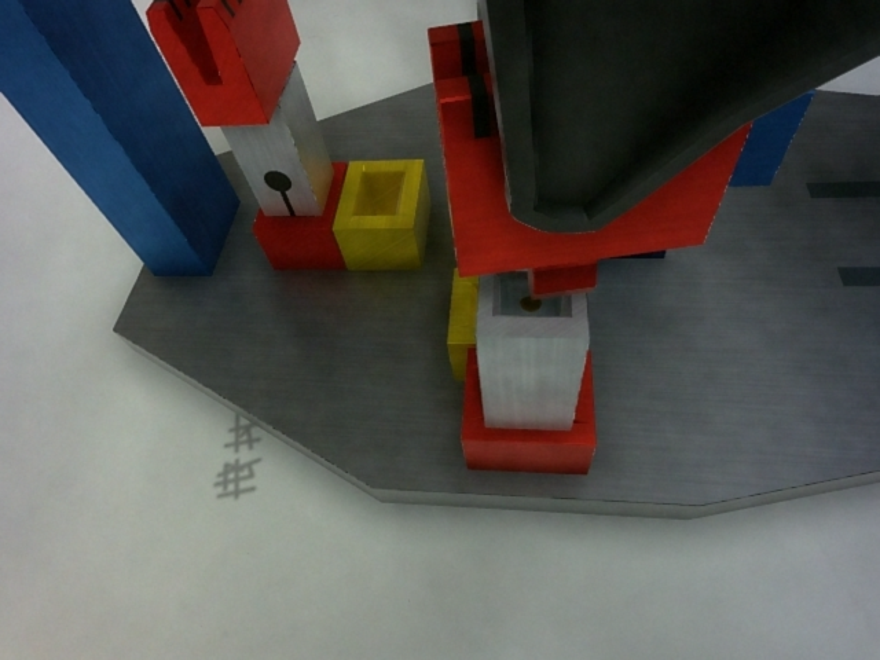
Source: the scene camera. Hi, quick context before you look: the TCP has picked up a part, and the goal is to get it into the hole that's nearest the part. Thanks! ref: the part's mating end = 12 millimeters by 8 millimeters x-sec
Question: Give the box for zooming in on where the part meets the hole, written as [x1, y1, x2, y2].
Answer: [430, 190, 660, 420]
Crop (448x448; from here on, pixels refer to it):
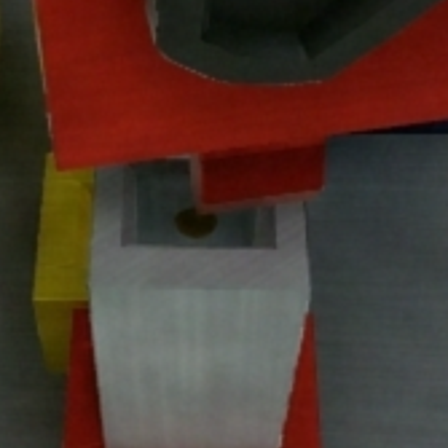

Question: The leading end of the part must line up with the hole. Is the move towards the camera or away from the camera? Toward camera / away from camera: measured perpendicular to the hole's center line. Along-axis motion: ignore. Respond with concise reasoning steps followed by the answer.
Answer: Leading end at (251, 192), hole at (197, 202)
Gap along the axis ≈ 0.6 mm
Pushed straight in, it lands at (251, 196)
Its miss has a component of 9.2 px away from the camera
Scale that way ≈ 7.72 px/mm
Offset = 9.2 / 7.72 = 1.2 mm
Answer: Towards

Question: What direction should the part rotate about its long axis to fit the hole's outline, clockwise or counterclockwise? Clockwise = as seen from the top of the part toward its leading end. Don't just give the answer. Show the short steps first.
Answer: Across its leading end, its midline runs from (193, 200) to (310, 184)
Matched to the hole, that would run from (193, 192) to (311, 193)
So it's rolled about 11° counterclockwise
Answer: Clockwise

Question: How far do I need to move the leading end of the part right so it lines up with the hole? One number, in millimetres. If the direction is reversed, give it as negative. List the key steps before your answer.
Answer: Leading end at (251, 192), hole at (197, 202)
Gap along the axis ≈ 0.6 mm
Pushed straight in, it lands at (251, 196)
Its miss has a component of 53.1 px right
Scale that way ≈ 9.81 px/mm
Offset = 53.1 / 9.81 = 5.4 mm
Answer: -5.4

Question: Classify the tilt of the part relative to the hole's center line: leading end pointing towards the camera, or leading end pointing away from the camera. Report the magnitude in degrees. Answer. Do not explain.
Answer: Towards, 1°

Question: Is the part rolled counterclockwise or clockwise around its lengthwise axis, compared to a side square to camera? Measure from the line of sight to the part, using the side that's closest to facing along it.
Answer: Counterclockwise
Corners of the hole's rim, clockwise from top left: (129, 162), (267, 163), (270, 244), (126, 243)
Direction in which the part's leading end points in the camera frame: [0.10, 0.56, 0.82]
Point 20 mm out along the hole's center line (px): (203, 67)
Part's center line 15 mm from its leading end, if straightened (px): (262, 93)
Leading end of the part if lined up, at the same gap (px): (198, 199)
